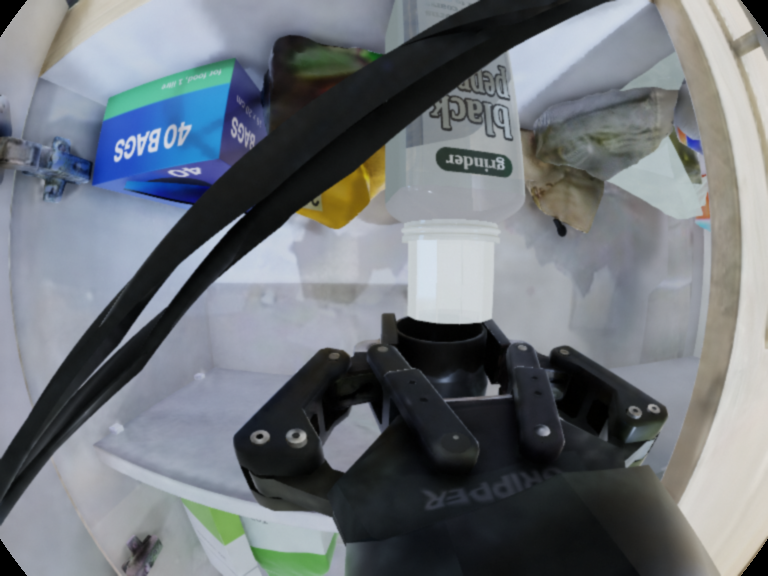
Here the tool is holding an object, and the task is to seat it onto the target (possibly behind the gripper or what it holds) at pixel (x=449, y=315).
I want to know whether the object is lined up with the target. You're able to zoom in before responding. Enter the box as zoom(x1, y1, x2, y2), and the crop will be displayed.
zoom(350, 250, 550, 450)
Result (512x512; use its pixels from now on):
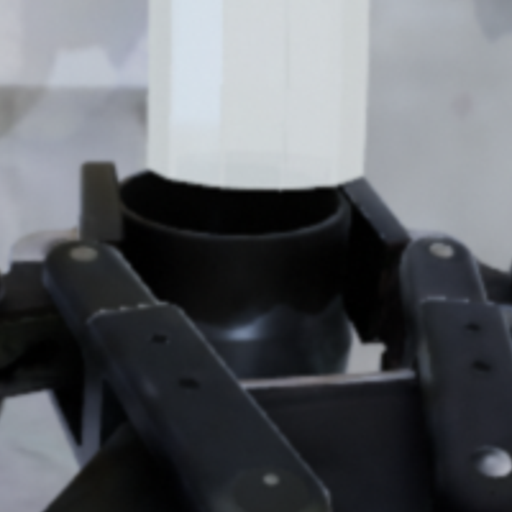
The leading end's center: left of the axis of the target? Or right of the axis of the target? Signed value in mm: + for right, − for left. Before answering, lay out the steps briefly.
Leading end at x=229, y=194, target at x=255, y=167
Gap along the axis ≈ 5.5 mm
Pushed straight on, it lands at x=230, y=166
Its miss has a component of 24.7 px left
Scale that way ≈ 5.21 px/mm
Offset = 24.7 / 5.21 = 4.7 mm
So: -4.7
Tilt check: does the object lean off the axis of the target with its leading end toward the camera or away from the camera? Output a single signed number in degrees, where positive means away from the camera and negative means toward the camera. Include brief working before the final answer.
Leading end at x=229, y=194
30 mm back along its center line: x=222, y=331
If it were straight, that would be at x=223, y=338
The difference has a component of 6.3 px away from the camera
At about 1.86 px/mm, that's 6.3 / 1.86 = 3.4 mm
Its back end leans asin(3.4 / 30) = 7° that way, so its leading end points toward the camera
So: -7
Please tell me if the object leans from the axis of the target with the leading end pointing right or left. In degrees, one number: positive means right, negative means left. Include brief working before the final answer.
Leading end at x=229, y=194
30 mm back along its center line: x=222, y=331
If it were straight, that would be at x=223, y=338
The difference has a component of 1.6 px left
At about 4.9 px/mm, that's 1.6 / 4.9 = 0.3 mm
Its back end leans asin(0.3 / 30) = 1° that way, so its leading end points right
So: 1
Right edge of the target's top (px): x=362, y=170
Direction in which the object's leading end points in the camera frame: [-0.01, -0.98, -0.21]
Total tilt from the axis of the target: 6°
